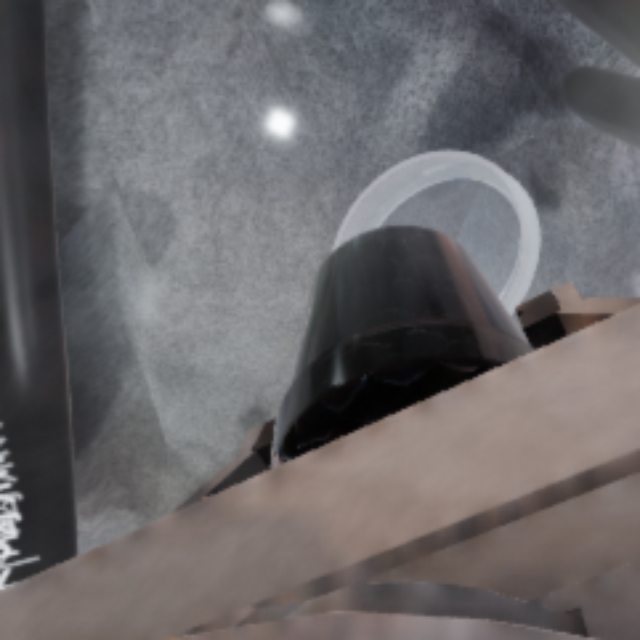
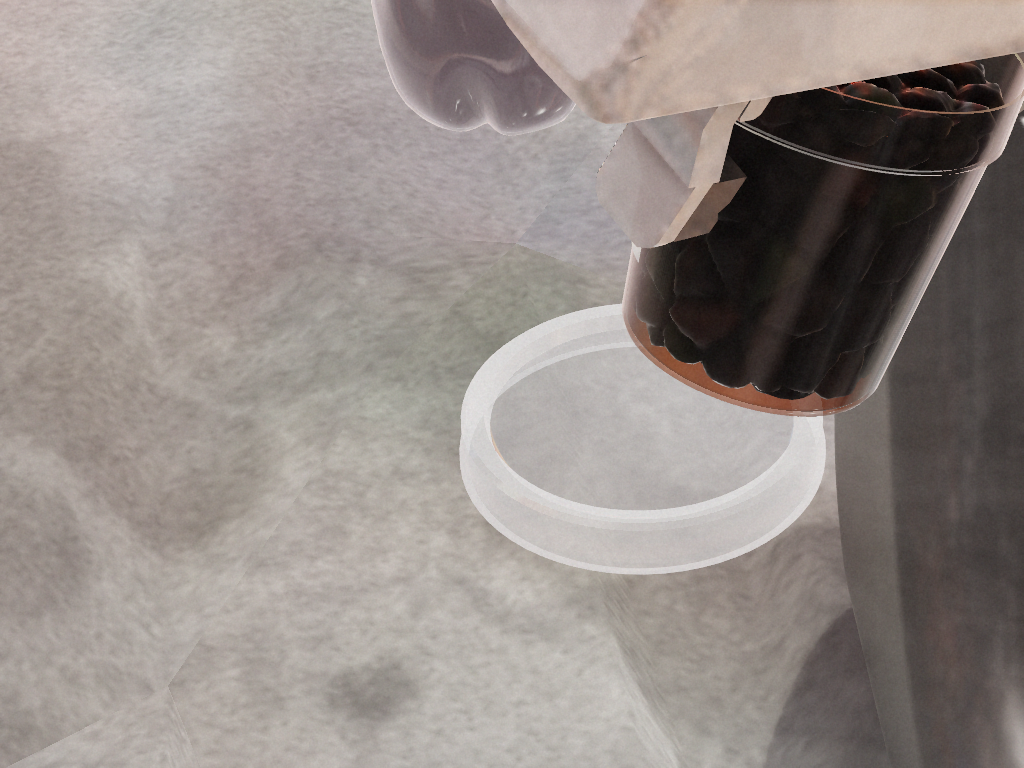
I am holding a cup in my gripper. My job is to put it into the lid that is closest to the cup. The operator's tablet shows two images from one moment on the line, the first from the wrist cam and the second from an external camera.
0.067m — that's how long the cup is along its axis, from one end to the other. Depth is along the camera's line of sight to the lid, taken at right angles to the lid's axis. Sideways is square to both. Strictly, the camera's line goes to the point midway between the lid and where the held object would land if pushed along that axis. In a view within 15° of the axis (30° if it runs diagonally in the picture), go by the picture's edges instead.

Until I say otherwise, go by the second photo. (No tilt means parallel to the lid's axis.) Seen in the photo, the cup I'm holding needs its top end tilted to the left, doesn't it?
Yes

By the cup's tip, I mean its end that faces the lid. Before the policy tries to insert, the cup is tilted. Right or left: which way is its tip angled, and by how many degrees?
Left, 16 degrees

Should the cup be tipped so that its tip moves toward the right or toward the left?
Its tip should move toward the right.

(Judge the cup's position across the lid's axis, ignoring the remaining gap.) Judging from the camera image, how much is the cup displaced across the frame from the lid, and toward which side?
20.5 mm toward the right

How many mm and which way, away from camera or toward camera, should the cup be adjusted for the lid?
7.2 mm toward the camera.

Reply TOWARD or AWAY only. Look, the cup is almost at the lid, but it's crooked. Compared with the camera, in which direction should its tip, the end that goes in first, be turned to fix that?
AWAY
